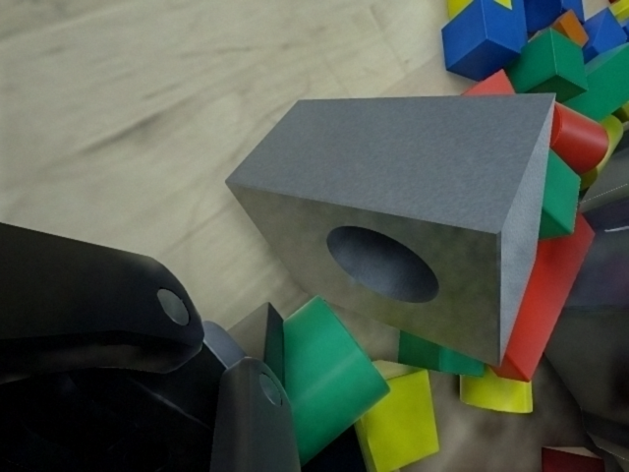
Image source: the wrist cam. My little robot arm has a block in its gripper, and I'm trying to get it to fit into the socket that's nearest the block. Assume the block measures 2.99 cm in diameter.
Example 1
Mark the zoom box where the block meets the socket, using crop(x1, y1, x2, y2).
crop(220, 142, 550, 472)
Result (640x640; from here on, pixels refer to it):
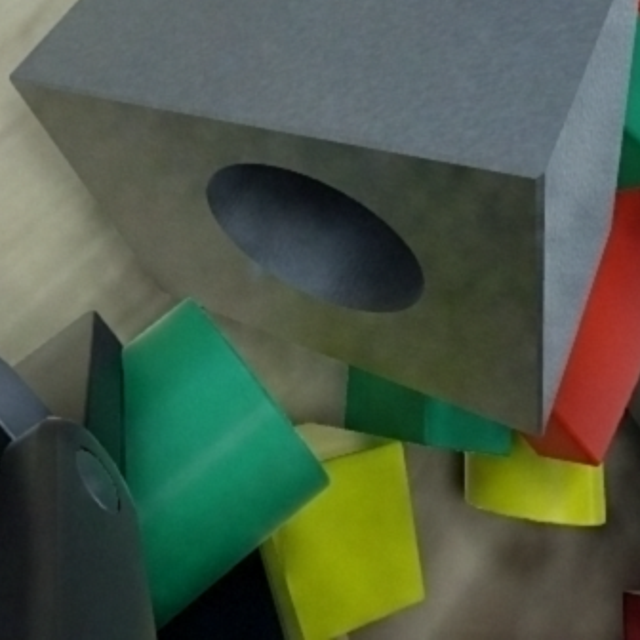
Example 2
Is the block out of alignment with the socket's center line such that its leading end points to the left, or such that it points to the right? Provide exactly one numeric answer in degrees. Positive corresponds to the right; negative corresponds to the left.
22
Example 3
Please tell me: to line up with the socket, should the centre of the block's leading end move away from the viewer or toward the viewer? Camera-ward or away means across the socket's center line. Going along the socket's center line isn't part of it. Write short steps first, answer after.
Leading end at x=258, y=384, socket at x=307, y=242
Gap along the axis ≈ 18.1 mm
Pushed straight in, it lands at x=316, y=276
Its miss has a component of 25.4 px away from the viewer
Scale that way ≈ 3.02 px/mm
Offset = 25.4 / 3.02 = 8.4 mm
So: toward
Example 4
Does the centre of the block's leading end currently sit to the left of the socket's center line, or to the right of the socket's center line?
right
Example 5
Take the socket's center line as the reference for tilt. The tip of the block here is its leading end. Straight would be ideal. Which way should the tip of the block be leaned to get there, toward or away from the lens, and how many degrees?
Away from the lens, 13°
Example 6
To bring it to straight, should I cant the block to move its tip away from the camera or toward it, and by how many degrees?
Tip away from the camera, 13°
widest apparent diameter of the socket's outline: 242 px
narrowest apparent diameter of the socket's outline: 106 px
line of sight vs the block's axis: 89°
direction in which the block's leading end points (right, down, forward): [0.79, -0.60, 0.11]
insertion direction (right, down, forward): [0.51, -0.75, 0.42]
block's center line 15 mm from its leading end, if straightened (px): x=202, y=489
